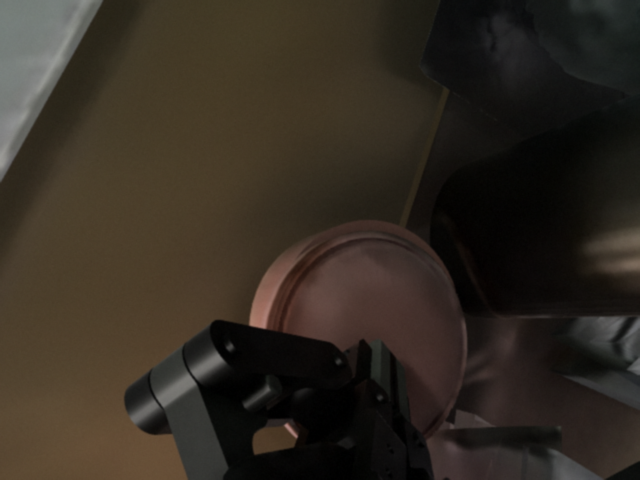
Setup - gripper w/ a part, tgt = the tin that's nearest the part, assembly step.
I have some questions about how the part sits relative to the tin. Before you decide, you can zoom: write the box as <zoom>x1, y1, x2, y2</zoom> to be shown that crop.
<zoom>80, 110, 450, 480</zoom>
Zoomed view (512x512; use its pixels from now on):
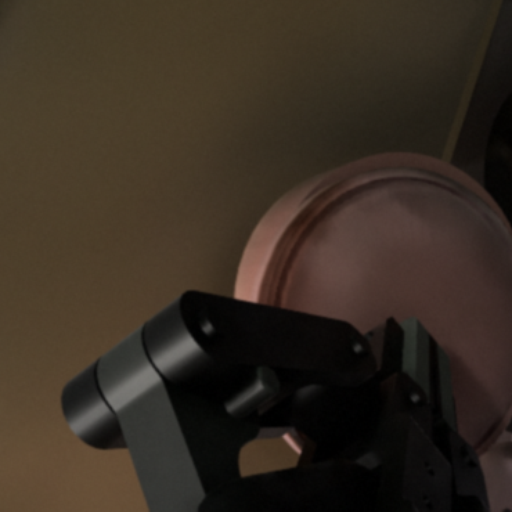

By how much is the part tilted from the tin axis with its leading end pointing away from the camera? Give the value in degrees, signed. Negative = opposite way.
-2

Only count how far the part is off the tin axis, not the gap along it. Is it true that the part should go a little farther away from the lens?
Yes

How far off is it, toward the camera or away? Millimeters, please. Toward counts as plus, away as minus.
+7 mm
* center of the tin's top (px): [407, 298]
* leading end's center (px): [391, 322]
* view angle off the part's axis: 29°
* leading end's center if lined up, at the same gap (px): [413, 298]
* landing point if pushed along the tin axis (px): [386, 322]
